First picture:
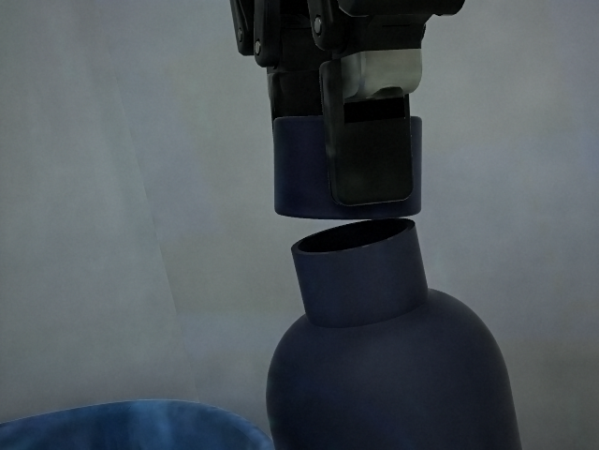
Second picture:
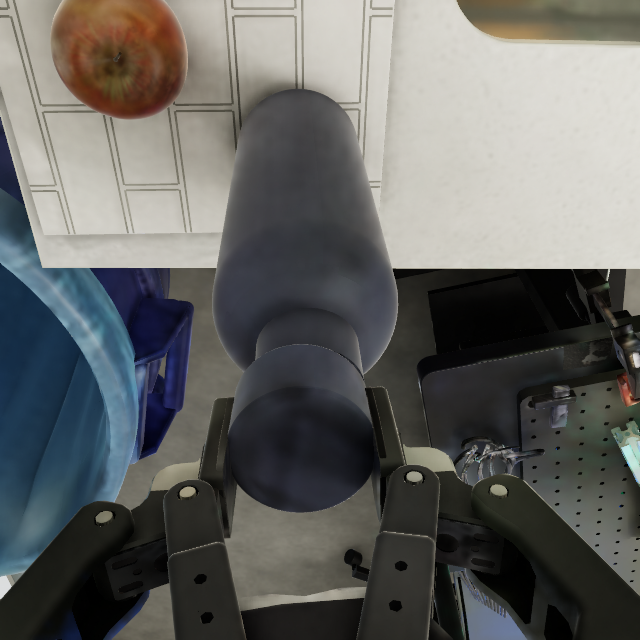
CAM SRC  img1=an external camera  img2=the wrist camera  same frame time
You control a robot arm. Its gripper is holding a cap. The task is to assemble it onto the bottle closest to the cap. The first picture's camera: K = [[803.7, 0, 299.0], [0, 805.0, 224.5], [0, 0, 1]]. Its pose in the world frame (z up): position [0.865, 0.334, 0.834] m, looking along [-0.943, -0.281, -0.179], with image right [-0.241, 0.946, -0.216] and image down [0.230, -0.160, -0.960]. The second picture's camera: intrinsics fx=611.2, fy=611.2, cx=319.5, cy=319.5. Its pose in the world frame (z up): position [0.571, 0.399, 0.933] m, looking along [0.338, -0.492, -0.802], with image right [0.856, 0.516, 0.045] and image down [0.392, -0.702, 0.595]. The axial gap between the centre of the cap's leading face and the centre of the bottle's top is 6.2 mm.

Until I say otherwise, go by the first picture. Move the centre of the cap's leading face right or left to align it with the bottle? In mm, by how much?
0.1 mm right

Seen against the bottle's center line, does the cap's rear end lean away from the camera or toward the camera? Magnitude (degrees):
5 degrees away

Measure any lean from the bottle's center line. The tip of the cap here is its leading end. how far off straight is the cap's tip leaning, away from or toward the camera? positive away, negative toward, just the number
-5°

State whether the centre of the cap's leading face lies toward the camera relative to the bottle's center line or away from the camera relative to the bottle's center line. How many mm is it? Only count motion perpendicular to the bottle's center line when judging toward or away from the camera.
2.9 mm away
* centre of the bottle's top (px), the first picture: [352, 235]
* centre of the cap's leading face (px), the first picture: [347, 212]
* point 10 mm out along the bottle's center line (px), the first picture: [345, 201]
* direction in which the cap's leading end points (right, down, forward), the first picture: [0.01, 0.99, 0.11]
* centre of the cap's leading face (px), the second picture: [301, 402]
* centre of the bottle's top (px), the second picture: [309, 390]
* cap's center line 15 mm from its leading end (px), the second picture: [301, 429]
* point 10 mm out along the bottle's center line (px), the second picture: [310, 412]
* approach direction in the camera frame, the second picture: [-0.04, -0.60, 0.80]
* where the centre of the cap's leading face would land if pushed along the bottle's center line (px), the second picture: [301, 389]
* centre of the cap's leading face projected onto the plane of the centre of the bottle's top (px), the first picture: [351, 233]
